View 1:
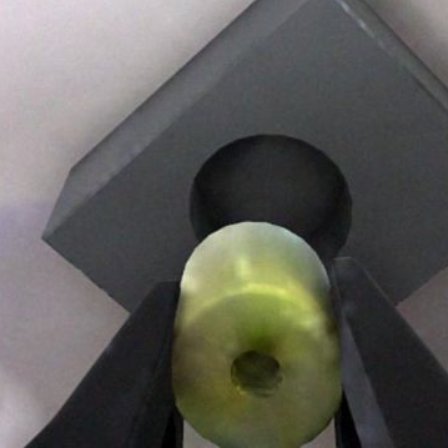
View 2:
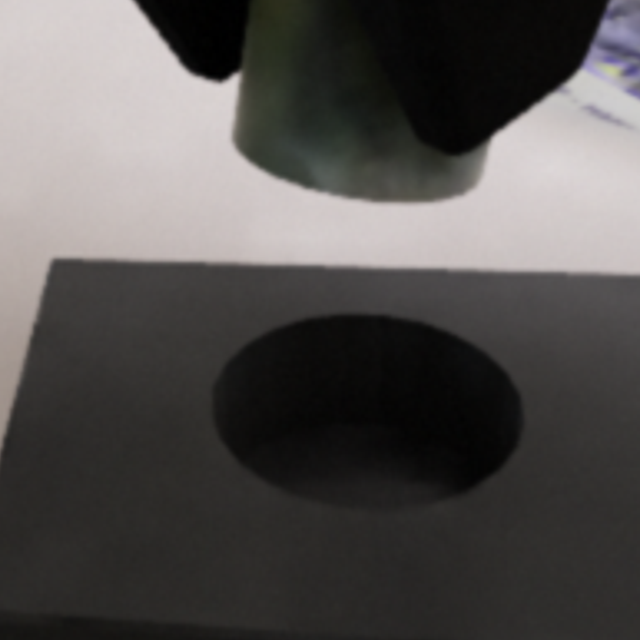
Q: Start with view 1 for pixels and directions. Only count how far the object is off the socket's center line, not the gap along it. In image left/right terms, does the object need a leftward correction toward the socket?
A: No
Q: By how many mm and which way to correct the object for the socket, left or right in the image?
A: 2.3 mm right
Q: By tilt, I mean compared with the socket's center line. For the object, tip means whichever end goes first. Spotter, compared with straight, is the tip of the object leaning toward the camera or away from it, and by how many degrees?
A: Away from the camera, 12°
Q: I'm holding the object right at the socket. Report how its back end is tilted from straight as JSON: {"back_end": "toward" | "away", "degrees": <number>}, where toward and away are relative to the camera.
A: {"back_end": "toward", "degrees": 12}
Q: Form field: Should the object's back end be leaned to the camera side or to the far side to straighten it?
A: The back end should be leaned 12° to the far side.
